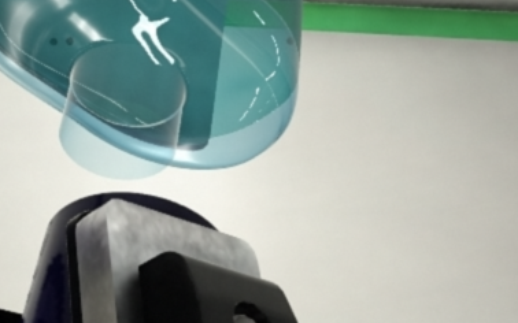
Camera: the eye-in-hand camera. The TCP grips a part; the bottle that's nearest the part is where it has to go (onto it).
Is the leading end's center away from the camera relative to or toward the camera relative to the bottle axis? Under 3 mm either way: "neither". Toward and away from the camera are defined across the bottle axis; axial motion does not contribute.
neither

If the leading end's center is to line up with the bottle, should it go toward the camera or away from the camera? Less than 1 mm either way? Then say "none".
toward

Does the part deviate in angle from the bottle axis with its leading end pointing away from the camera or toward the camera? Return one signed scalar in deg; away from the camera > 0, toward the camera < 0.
+1

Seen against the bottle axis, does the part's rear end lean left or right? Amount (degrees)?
left, 1°

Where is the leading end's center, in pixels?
(137, 252)

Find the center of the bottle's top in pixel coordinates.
(130, 85)

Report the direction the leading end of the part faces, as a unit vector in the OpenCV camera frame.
[0.19, -0.75, 0.63]

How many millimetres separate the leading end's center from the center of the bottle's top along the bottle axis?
24.9 mm

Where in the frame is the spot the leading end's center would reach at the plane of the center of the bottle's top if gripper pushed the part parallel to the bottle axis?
(163, 102)
